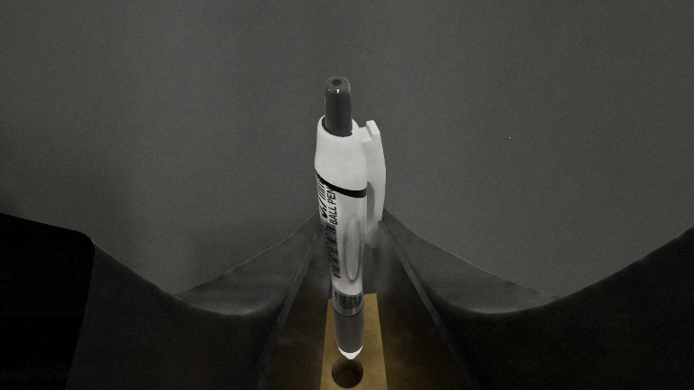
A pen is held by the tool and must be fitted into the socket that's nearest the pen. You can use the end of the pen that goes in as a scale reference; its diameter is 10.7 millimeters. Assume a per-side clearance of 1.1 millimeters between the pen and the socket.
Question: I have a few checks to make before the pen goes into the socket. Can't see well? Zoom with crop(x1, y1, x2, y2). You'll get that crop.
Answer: crop(310, 290, 410, 390)
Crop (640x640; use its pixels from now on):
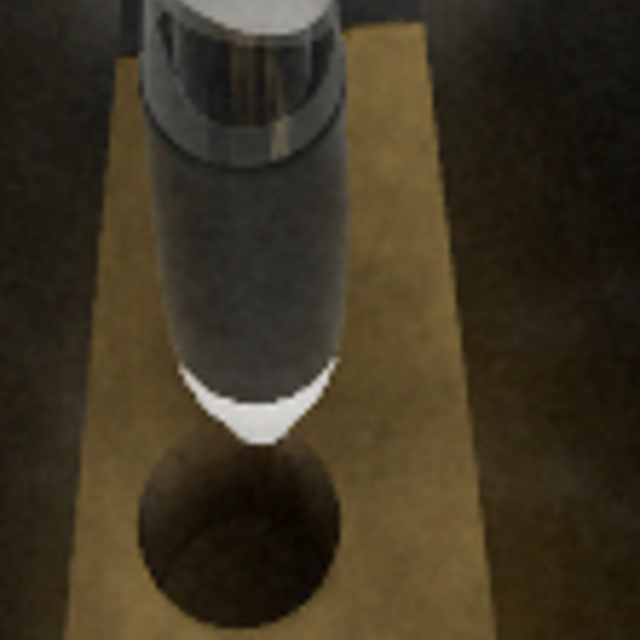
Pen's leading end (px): (260, 414)
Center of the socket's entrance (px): (239, 521)
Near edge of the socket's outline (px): (253, 628)
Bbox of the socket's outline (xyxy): [138, 418, 340, 629]
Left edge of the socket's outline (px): (137, 536)
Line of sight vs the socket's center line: 15.9°
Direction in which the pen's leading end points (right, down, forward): [0.02, 0.61, 0.79]
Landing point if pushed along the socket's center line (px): (260, 414)
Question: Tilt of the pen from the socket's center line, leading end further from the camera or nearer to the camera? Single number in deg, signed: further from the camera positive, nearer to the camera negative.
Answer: 0.5
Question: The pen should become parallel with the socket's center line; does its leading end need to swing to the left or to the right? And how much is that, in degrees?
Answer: Right, 1.2°
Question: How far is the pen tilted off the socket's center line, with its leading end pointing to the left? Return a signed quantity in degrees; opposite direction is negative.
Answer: 1.2
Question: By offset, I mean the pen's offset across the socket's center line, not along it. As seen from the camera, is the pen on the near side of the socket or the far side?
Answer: far
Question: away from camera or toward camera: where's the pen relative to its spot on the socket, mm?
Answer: away from camera, 6.4 mm
